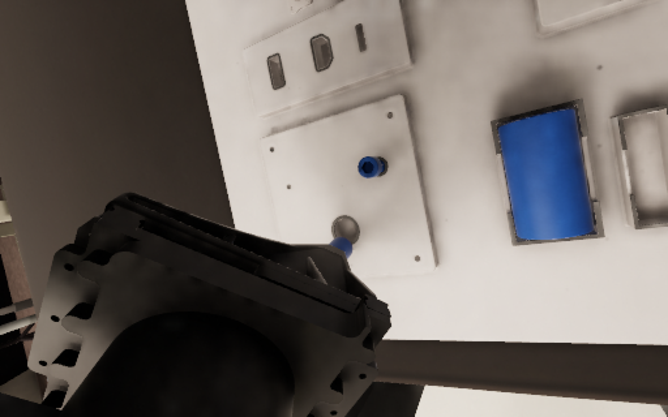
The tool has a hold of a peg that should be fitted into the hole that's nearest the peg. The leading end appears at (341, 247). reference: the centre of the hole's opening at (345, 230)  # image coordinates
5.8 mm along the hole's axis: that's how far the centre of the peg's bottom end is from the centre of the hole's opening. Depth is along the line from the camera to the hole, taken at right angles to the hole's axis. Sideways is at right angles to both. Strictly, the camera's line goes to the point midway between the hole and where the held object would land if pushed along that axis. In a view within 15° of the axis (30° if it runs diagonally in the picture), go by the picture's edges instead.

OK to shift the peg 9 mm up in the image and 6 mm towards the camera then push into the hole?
Not yet. Tilt the peg's back end 7 degrees up in the image and 4 degrees away from the camera, pivoting on its leading end. Then make that move, and slide it straight in.
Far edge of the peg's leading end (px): (332, 252)
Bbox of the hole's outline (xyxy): [334, 218, 357, 243]
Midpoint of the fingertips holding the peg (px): (327, 260)
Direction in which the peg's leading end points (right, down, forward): [0.32, -0.21, 0.92]
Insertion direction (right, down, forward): [0.43, -0.14, 0.89]
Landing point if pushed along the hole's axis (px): (345, 245)
